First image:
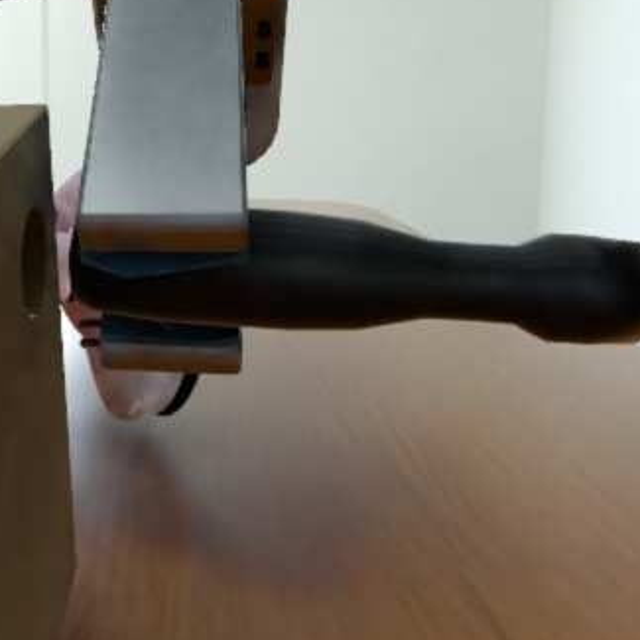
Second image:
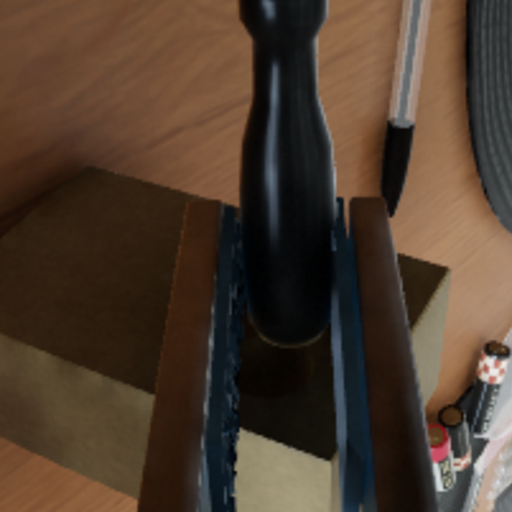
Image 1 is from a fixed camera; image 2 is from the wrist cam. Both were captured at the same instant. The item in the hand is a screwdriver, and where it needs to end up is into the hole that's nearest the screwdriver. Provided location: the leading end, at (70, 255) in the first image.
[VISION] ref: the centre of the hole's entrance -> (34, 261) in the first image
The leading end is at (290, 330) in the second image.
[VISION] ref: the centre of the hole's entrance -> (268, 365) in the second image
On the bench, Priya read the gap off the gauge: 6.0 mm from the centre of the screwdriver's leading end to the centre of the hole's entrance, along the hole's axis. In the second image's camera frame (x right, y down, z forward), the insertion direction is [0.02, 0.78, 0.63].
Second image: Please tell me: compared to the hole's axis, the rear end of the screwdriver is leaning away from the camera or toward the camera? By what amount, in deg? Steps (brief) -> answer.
If it were straight, the screwdriver would be seen about 48° from end-on
It's seen about 51° from end-on
Its rear end leans 51 - 48 = 3° away from the camera, so its leading end points toward the camera
Final answer: Away, 3°

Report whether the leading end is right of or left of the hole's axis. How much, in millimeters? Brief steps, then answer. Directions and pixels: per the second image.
Leading end at (290, 330), hole at (268, 365)
Gap along the axis ≈ 6.0 mm
Pushed straight in, it lands at (291, 356)
Its miss has a component of 23.4 px right
Scale that way ≈ 5.68 px/mm
Offset = 23.4 / 5.68 = 4.1 mm
Final answer: Right, 4.1 mm

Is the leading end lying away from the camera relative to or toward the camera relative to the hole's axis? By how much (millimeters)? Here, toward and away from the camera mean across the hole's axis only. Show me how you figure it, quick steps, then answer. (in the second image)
The second image: leading end at (290, 330), hole at (268, 365)
The first image: leading end at (70, 255), hole at (34, 261)
Let g be the gap along the axis, d the offset away from the second image's camera, and s the offset to the right in the second image
s ≈ 4.1 mm
In the second image it looks 5.8 mm out along the axis: 0.73 g + 0.69 d - 0.01 s = 5.8
In the first image it looks 4.8 mm out along the axis: 0.97 g - 0.14 d - 0.18 s = 4.8
Solving: g = 6.0 mm, d = 2.1 mm
Final answer: Away, 2.1 mm

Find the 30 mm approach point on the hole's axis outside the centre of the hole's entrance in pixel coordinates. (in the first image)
(251, 266)

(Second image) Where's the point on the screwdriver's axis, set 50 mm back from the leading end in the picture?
(284, 60)

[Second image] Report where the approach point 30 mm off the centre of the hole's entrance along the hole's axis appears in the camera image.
(263, 224)

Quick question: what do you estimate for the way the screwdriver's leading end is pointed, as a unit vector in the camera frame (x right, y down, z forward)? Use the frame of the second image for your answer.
[0.03, 0.81, 0.59]

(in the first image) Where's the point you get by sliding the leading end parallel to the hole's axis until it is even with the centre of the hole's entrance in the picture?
(27, 254)
